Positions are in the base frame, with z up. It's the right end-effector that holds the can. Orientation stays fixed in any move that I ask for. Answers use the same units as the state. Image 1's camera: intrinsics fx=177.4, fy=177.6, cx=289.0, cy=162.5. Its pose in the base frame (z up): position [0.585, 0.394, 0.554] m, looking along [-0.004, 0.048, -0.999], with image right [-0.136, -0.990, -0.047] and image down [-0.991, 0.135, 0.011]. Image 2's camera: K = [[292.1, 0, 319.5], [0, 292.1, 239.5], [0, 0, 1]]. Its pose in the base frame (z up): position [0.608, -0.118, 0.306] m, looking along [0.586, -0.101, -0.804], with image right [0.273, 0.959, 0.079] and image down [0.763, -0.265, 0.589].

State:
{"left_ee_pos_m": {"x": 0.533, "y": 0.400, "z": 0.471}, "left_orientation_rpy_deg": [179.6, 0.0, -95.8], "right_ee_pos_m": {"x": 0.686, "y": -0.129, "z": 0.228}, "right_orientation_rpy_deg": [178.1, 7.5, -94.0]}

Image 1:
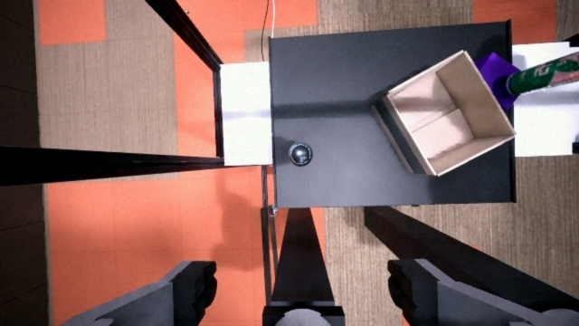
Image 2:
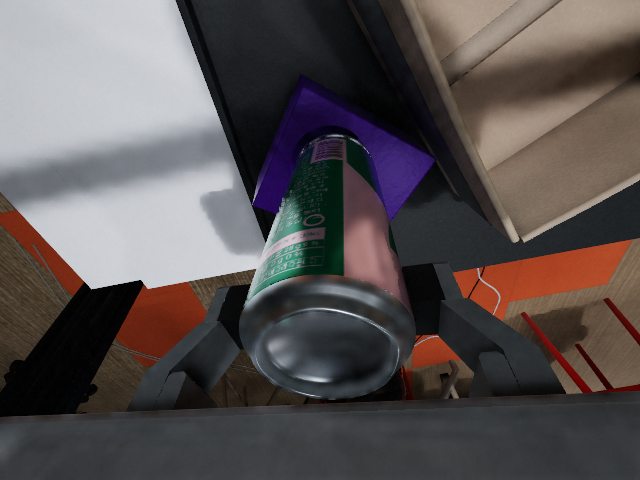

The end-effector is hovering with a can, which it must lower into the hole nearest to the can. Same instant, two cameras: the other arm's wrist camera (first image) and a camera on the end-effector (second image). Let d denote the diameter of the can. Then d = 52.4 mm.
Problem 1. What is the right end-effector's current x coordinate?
0.686
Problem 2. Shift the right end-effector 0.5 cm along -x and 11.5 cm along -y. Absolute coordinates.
{"x": 0.681, "y": -0.244, "z": 0.228}
